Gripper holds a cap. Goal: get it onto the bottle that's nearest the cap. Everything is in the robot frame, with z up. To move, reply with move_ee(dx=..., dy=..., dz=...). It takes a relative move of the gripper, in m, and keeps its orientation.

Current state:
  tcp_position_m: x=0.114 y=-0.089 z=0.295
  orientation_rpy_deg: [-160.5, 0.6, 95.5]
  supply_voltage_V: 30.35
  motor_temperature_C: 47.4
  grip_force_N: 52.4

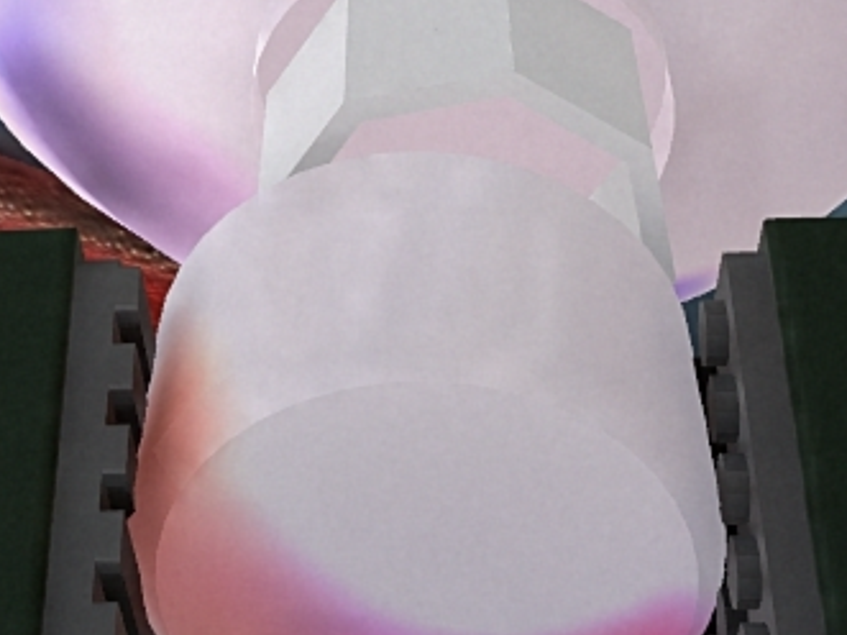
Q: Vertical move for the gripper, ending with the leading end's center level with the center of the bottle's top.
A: move_ee(dx=0.000, dy=0.000, dz=-0.005)

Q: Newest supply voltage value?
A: 30.35 V

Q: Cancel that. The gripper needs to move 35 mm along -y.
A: move_ee(dx=0.000, dy=-0.035, dz=0.000)
